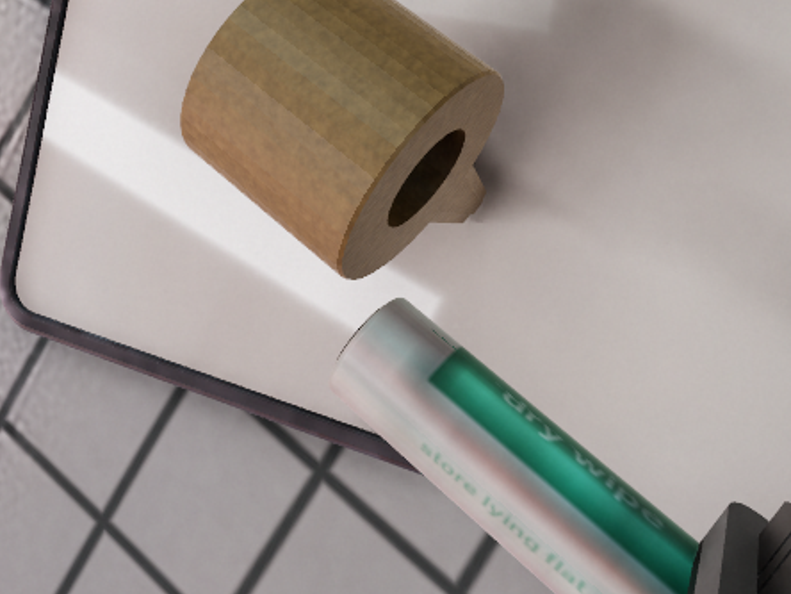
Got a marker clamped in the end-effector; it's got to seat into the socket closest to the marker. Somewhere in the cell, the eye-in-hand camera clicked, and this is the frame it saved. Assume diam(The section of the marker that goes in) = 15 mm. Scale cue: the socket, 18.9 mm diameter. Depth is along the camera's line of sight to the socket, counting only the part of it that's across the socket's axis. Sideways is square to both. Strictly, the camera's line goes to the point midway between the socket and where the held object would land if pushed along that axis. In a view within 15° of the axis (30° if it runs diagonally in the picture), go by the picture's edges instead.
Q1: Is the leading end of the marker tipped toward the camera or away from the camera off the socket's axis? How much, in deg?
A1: 0°

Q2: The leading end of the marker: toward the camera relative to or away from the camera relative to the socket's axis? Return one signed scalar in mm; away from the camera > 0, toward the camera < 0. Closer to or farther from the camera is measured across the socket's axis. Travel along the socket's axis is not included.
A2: -19

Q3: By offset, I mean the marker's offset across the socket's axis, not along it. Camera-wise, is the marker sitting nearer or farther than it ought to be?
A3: nearer

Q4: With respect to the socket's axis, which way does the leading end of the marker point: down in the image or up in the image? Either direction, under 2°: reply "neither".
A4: neither
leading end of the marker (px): (362, 338)
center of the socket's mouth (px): (427, 178)
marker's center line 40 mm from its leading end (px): (613, 555)
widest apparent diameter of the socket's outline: 121 px
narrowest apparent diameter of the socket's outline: 32 px
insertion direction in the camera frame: [-0.77, -0.55, 0.32]
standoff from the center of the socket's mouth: 12 mm
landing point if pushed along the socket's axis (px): (297, 282)
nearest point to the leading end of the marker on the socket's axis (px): (485, 223)
